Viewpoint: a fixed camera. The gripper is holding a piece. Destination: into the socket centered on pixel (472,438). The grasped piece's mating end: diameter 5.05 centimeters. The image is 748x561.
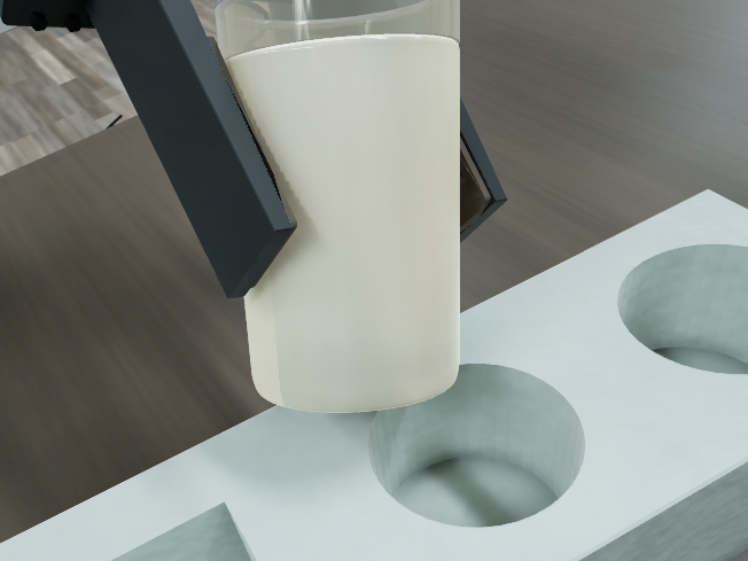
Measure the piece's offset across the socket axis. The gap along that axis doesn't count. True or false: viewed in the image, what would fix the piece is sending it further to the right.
True
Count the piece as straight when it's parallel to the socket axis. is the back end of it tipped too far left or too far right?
right
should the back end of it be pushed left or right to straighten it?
left
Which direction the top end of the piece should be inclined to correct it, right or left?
It should be inclined to the left.
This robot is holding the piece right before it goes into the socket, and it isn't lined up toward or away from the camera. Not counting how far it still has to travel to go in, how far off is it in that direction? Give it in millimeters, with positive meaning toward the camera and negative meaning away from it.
-11.9 mm
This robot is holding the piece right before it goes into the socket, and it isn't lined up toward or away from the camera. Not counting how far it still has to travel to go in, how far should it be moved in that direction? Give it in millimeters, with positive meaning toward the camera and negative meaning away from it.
+11.9 mm
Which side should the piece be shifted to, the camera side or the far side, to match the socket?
The camera side, 11.9 mm.
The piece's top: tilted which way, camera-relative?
Away from the camera.
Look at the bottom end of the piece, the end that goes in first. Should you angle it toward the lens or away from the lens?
away
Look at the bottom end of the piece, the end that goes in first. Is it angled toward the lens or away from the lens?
toward
